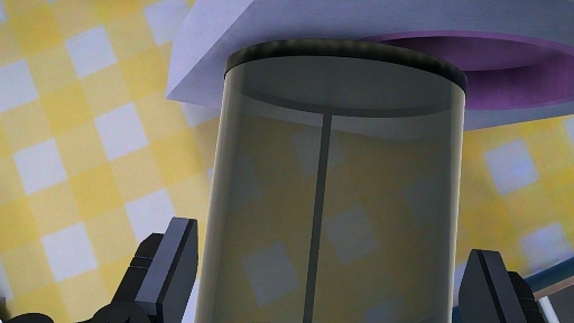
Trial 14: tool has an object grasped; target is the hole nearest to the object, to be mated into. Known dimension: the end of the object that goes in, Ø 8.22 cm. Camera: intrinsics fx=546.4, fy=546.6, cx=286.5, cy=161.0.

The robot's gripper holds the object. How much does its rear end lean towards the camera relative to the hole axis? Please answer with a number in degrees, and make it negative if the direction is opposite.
0
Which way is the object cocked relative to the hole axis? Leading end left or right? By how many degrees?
Left, 1°
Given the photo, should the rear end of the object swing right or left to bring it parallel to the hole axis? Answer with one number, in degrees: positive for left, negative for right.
1
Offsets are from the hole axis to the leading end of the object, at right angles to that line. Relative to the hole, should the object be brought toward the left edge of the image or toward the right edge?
It should be brought toward the right edge.
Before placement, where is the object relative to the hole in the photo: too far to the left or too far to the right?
It's too far to the left.
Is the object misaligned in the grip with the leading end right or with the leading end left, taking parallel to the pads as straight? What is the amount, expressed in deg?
0°
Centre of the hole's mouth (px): (451, 79)
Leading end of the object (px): (343, 78)
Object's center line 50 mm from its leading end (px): (329, 222)
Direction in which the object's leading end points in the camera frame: [0.10, -0.99, 0.11]
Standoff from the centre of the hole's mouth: 2.4 mm
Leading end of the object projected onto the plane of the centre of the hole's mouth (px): (344, 72)
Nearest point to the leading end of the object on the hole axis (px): (451, 86)
